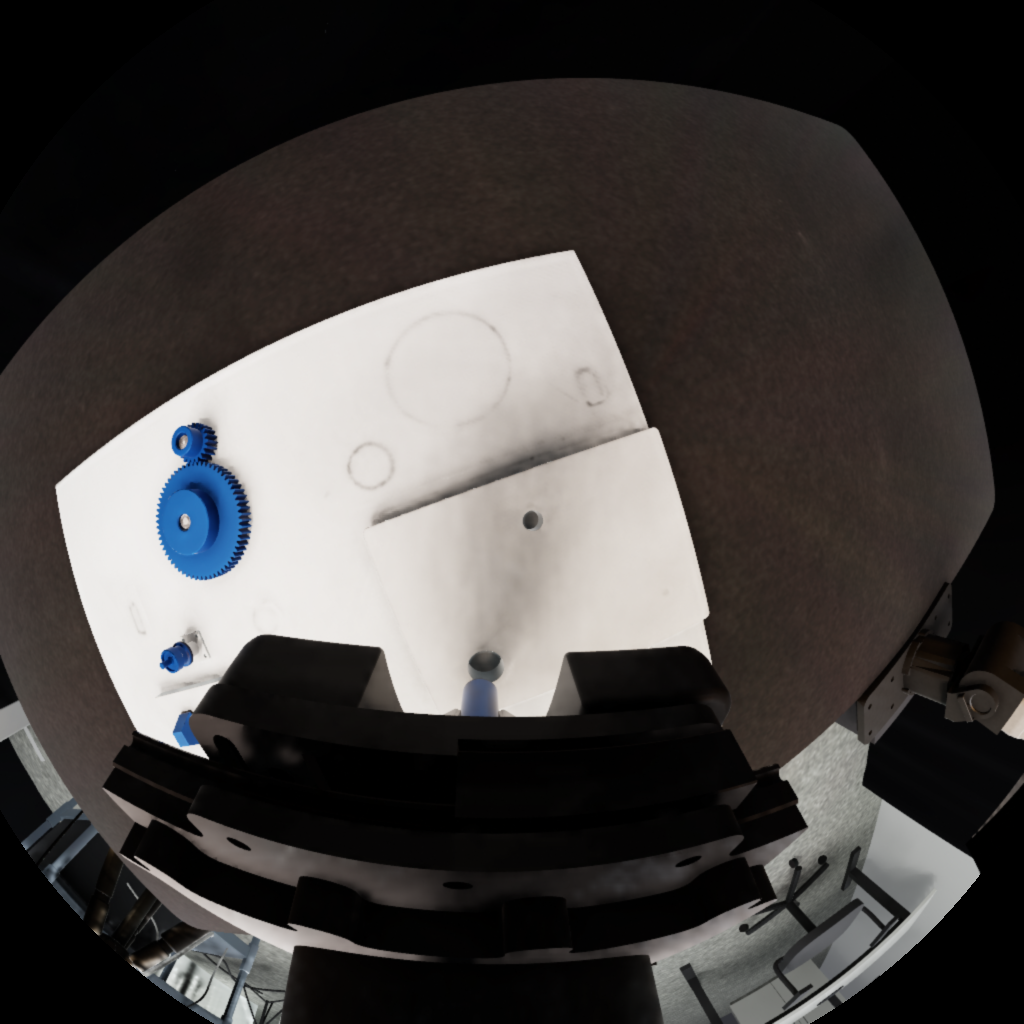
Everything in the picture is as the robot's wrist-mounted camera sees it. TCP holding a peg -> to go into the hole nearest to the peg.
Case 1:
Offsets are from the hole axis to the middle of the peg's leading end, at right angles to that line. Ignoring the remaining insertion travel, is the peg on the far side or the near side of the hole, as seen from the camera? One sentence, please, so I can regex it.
It is on the far side.

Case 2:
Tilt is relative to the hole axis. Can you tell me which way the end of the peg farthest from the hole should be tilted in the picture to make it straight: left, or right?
Right

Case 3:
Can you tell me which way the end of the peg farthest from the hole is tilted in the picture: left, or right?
Left

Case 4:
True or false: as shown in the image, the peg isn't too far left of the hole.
False

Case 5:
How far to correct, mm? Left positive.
-4.3 mm
